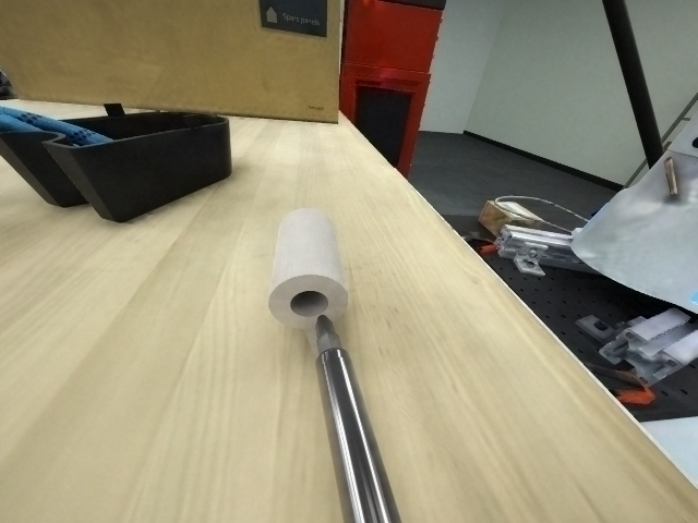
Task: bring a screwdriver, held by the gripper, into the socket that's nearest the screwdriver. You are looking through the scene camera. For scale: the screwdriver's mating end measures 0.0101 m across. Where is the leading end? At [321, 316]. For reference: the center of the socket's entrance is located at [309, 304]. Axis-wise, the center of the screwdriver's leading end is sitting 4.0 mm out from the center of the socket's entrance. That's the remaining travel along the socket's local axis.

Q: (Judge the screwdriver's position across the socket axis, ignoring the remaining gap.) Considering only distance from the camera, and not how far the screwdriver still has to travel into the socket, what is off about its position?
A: It is too far from the camera
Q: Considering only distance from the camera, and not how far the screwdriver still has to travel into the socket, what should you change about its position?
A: Move it closer to the camera
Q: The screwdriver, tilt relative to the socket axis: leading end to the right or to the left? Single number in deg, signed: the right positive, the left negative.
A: -7
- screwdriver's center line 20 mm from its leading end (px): [336, 376]
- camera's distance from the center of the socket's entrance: 8.2 cm
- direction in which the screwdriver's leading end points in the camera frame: [-0.28, -0.61, 0.74]
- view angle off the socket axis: 47°
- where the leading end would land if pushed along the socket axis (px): [321, 307]
